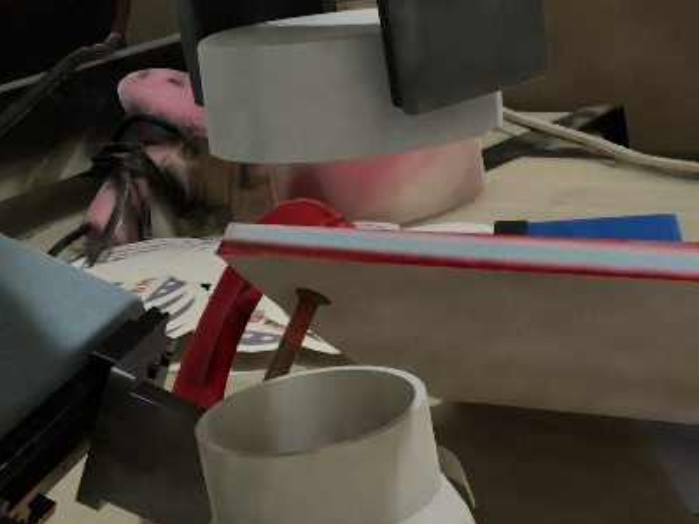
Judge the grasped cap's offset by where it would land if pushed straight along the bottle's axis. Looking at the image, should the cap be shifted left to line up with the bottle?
Yes

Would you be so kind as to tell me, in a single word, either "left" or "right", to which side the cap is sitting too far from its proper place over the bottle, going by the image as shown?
right

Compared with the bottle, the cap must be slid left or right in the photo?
Left

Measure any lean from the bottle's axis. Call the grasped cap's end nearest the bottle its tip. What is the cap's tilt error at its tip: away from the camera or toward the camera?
The tip is off by 2° toward the camera.

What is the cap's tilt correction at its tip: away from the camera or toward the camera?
The tip needs 2° away from the camera.

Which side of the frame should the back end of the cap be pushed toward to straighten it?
Left

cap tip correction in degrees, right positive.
5

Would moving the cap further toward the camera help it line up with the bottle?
No

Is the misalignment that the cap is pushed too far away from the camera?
No

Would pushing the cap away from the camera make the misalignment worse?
No
